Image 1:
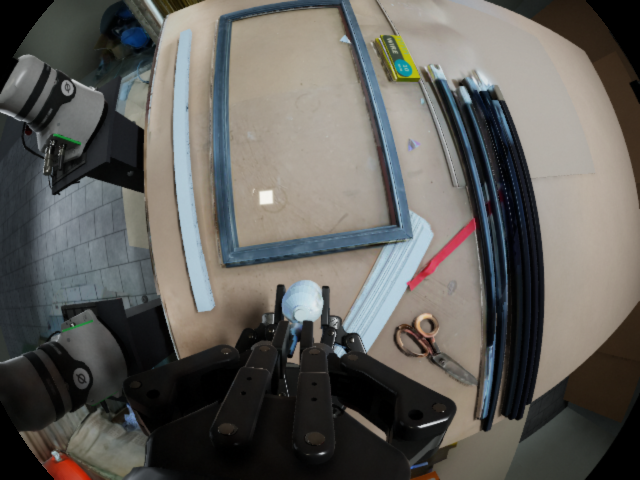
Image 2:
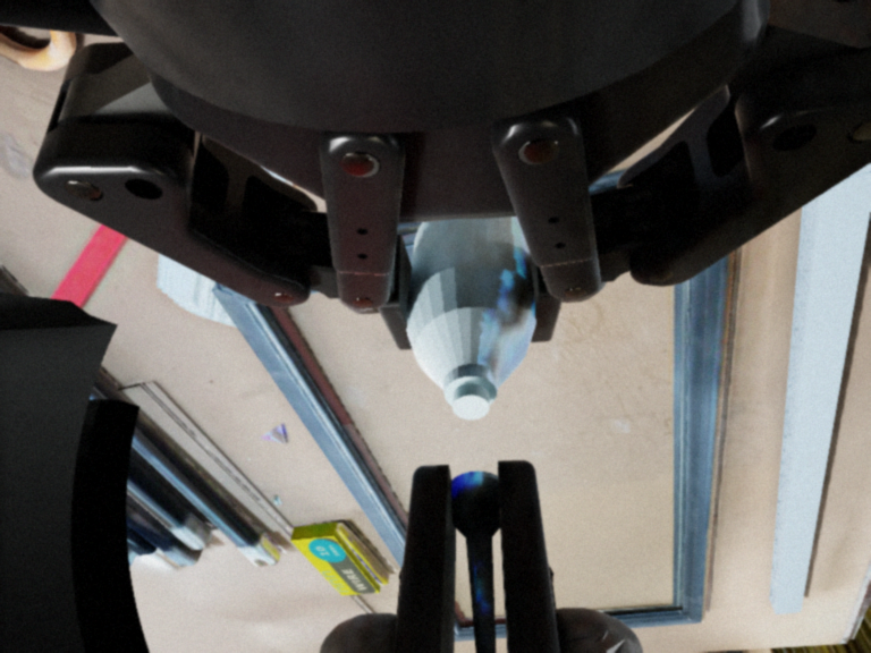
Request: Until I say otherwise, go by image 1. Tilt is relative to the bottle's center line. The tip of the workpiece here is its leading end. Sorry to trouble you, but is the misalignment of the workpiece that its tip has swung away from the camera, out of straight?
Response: No
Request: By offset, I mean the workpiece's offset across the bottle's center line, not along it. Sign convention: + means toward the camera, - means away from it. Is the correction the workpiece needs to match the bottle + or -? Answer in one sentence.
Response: The correction is +.
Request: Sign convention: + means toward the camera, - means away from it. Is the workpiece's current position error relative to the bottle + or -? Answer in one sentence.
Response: The error is -.
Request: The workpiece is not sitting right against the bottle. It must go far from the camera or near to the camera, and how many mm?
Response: Near to the camera, by 3.9 mm.
